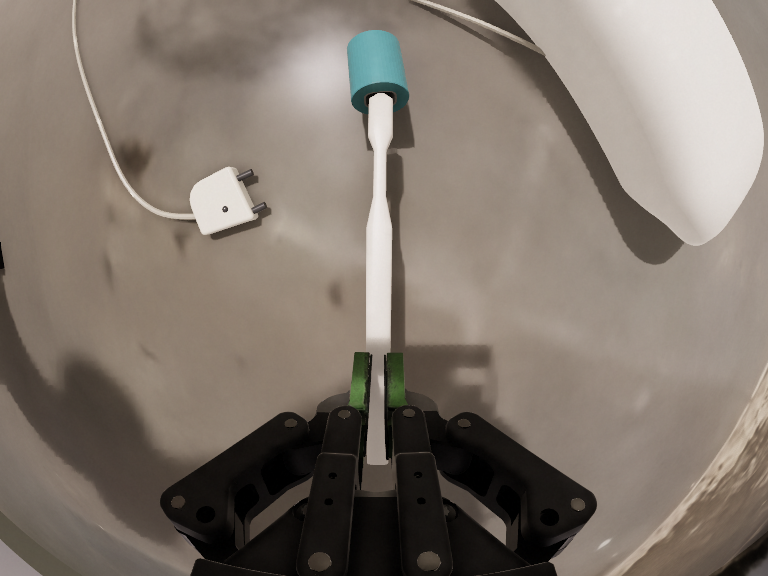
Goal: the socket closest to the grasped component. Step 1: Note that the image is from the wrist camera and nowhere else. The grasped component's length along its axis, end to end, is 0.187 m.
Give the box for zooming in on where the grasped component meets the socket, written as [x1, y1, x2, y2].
[320, 60, 430, 170]
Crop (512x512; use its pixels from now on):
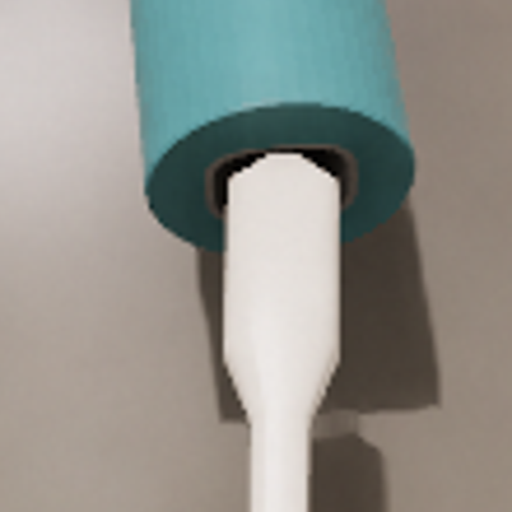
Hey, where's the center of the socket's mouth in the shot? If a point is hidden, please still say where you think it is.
(281, 185)
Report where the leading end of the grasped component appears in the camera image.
(284, 161)
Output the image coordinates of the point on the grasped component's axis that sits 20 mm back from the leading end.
(281, 320)
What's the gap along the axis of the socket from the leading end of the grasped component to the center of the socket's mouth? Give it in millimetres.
2.0 mm
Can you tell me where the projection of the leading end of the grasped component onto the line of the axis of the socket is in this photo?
(283, 198)
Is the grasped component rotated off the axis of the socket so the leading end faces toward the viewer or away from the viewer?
toward
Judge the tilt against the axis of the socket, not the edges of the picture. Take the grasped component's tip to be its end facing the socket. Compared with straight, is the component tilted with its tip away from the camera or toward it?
It's tilted with its tip toward the camera.
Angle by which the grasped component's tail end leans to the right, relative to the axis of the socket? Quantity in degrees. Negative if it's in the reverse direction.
-7
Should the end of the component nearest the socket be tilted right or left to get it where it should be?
left
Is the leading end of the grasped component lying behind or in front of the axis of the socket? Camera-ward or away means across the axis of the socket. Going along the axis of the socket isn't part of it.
in front
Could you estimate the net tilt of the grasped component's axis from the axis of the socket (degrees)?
10
